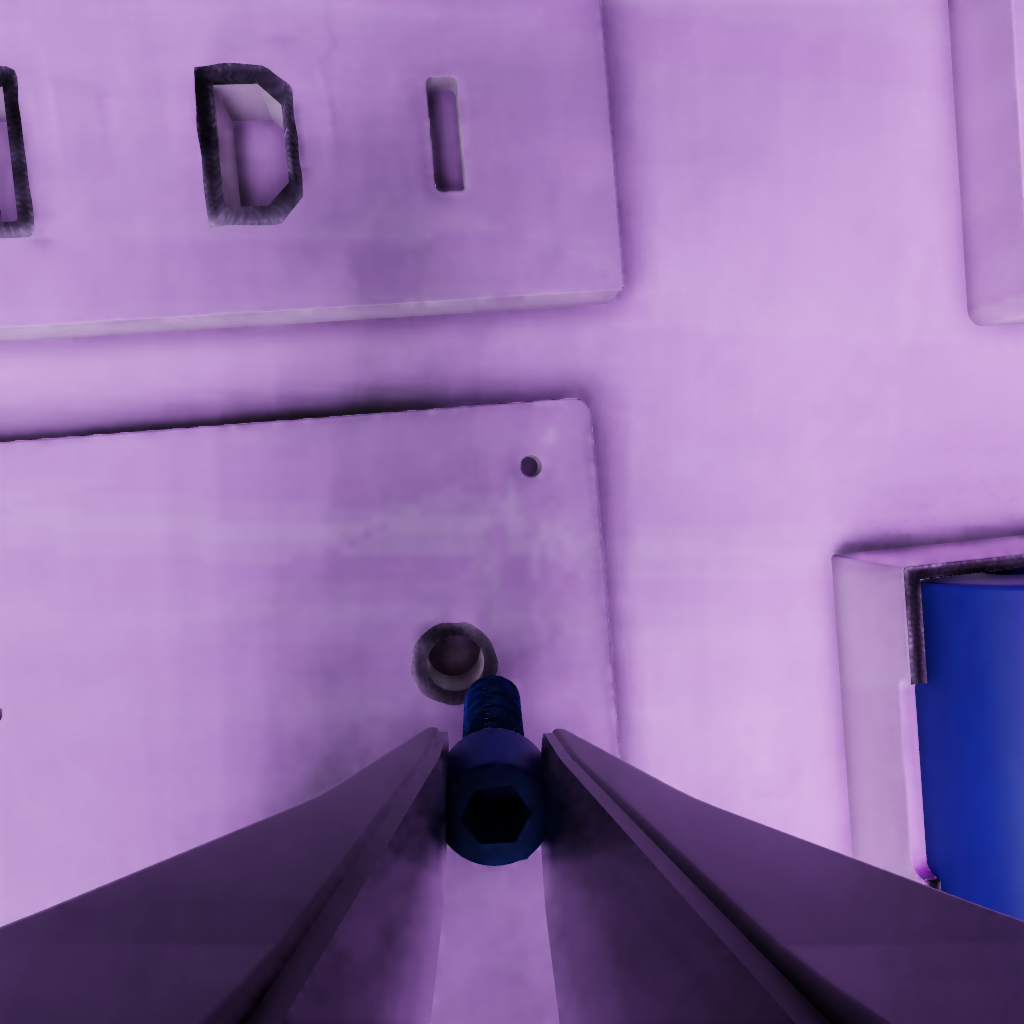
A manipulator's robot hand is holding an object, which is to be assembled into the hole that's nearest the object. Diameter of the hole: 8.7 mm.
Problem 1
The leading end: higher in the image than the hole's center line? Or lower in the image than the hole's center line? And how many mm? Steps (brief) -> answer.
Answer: Leading end at (492, 700), hole at (455, 663)
Gap along the axis ≈ 7.7 mm
Pushed straight in, it lands at (488, 686)
Its miss has a component of 23.5 px down in the image
Scale that way ≈ 6.39 px/mm
Offset = 23.5 / 6.39 = 3.7 mm
Final answer: Lower, 3.7 mm
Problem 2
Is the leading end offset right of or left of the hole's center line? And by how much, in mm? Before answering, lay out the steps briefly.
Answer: Leading end at (492, 700), hole at (455, 663)
Gap along the axis ≈ 7.7 mm
Pushed straight in, it lands at (488, 686)
Its miss has a component of 32.2 px right
Scale that way ≈ 6.44 px/mm
Offset = 32.2 / 6.44 = 5.0 mm
Final answer: Right, 5.0 mm
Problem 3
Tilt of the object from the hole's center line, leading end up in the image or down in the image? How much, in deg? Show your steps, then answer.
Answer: Leading end at (492, 700)
20 mm back along its center line: (494, 774)
If it were straight, that would be at (507, 747)
The difference has a component of 27.5 px down in the image
At about 8.32 px/mm, that's 27.5 / 8.32 = 3.3 mm
Its back end leans asin(3.3 / 20) = 9° that way, so its leading end points up in the image
Final answer: Up, 9°
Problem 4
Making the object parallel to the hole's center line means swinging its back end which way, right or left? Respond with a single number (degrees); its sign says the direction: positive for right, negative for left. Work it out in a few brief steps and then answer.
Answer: Leading end at (492, 700)
20 mm back along its center line: (494, 774)
If it were straight, that would be at (507, 747)
The difference has a component of 12.6 px left
At about 8.37 px/mm, that's 12.6 / 8.37 = 1.5 mm
Its back end leans asin(1.5 / 20) = 4° that way, so its leading end points right
Final answer: 4
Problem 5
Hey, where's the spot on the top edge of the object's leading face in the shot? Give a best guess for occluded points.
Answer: (492, 673)
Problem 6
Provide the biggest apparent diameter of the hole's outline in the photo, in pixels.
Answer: 58 px
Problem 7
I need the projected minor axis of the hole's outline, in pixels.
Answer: 56 px
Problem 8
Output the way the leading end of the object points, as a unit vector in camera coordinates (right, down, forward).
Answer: [-0.04, -0.19, 0.98]
